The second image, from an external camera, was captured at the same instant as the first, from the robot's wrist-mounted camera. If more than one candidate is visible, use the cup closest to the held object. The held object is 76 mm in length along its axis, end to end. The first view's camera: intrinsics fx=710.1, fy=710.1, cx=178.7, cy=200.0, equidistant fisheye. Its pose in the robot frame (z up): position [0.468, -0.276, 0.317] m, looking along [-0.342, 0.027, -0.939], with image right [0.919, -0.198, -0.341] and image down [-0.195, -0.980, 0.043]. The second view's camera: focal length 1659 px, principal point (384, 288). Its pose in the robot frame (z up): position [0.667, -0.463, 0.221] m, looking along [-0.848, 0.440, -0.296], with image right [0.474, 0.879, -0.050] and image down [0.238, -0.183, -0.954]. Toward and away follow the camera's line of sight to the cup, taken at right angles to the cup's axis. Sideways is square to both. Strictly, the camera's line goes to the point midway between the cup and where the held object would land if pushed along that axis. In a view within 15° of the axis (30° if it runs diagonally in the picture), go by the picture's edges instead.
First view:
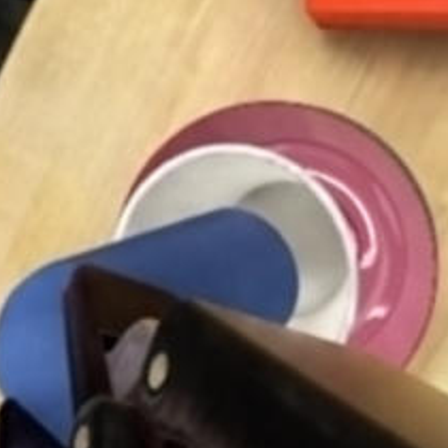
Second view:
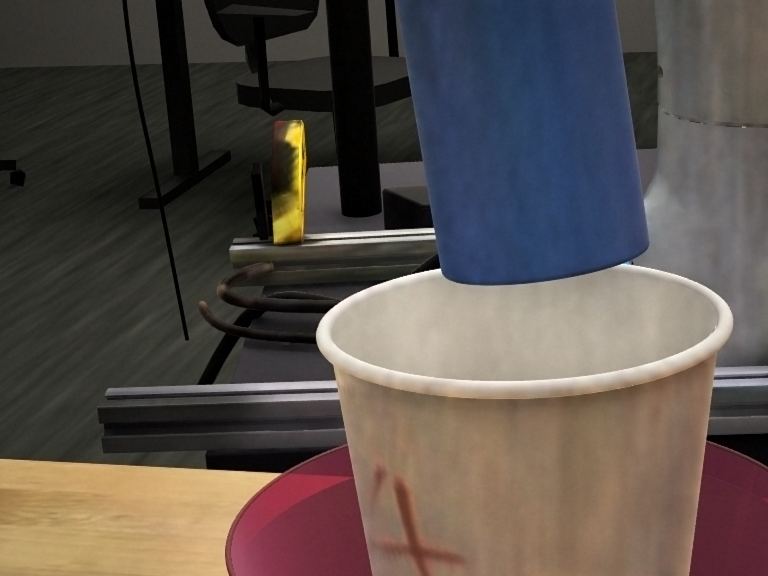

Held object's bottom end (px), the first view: (231, 278)
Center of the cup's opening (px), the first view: (227, 283)
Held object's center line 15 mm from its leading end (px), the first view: (209, 291)
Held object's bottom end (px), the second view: (545, 261)
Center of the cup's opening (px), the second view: (522, 314)
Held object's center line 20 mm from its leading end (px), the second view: (531, 158)
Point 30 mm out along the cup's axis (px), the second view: (518, 165)
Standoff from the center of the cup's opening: 12 mm
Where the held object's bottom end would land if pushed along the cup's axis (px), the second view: (547, 319)
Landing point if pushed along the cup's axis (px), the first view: (242, 272)

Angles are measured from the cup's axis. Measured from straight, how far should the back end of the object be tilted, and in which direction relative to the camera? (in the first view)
8°, toward the camera

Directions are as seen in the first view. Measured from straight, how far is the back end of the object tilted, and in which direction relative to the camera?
8°, away from the camera

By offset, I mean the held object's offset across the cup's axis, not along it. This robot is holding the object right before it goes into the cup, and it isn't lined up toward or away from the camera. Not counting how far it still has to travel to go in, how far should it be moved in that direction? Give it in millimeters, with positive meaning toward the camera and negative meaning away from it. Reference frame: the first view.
-6 mm

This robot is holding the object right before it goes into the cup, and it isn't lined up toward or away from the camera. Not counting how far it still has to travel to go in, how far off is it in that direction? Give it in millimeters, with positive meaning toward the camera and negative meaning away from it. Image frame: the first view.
+6 mm
